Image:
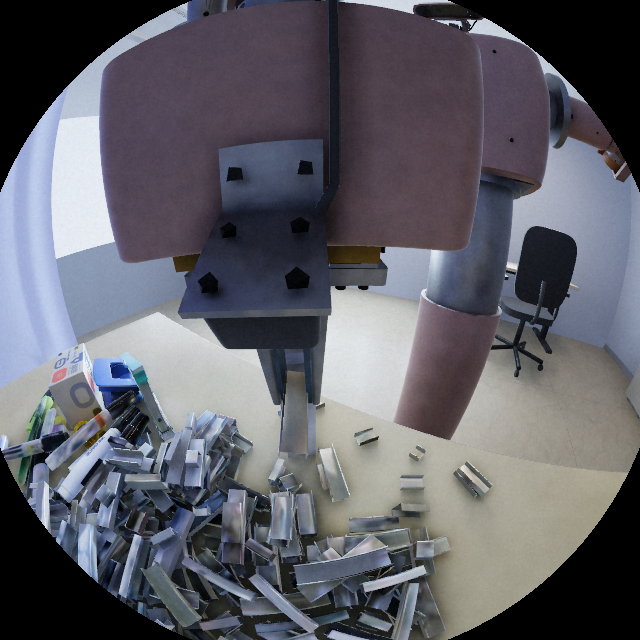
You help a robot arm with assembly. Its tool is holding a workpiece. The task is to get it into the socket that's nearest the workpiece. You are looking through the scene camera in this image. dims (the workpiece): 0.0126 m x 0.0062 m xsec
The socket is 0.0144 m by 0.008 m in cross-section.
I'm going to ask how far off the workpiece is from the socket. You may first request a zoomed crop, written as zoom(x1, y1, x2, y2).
zoom(220, 310, 350, 440)
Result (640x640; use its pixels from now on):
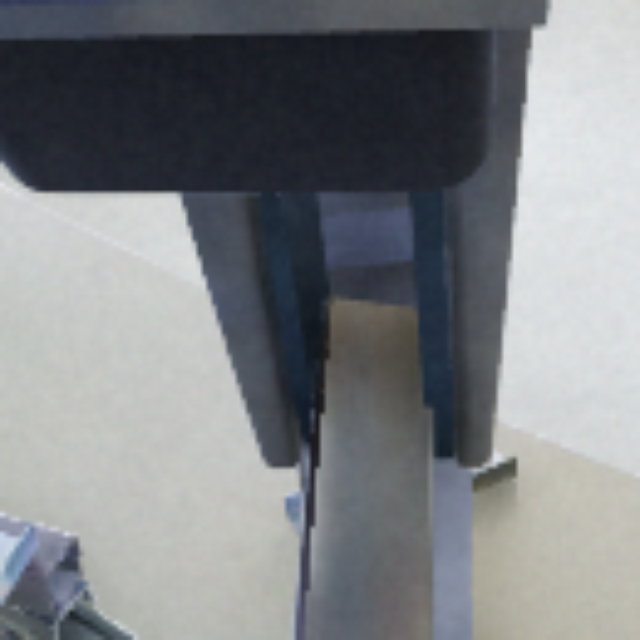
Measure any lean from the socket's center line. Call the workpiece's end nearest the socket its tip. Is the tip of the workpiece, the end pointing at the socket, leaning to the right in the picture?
Yes
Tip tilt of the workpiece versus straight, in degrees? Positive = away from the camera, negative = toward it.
-8.7°
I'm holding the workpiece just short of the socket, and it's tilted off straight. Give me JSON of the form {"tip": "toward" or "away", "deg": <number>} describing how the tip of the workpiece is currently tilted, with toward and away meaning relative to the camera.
{"tip": "toward", "deg": 8.7}
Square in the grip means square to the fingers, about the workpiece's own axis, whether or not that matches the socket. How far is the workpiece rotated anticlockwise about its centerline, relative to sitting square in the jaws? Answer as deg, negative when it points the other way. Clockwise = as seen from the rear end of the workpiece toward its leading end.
-11.6
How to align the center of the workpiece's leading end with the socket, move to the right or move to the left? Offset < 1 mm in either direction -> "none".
right
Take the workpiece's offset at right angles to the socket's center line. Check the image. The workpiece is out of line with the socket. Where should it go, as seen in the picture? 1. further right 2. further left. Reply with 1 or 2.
1
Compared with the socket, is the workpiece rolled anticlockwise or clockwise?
clockwise
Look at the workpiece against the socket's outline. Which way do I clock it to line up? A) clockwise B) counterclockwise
B
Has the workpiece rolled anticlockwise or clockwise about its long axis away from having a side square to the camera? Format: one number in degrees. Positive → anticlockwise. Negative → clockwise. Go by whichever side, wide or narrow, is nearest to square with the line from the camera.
-5.4
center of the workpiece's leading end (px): (377, 321)
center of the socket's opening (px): (380, 237)
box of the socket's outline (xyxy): [321, 205, 436, 269]
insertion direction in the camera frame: [-0.21, -0.39, 0.90]
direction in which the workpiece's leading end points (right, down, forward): [-0.03, -0.55, 0.83]
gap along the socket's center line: 1.65 cm
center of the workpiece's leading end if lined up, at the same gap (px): (399, 313)
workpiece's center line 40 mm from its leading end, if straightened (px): (439, 584)
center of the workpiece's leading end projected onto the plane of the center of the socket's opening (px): (360, 245)
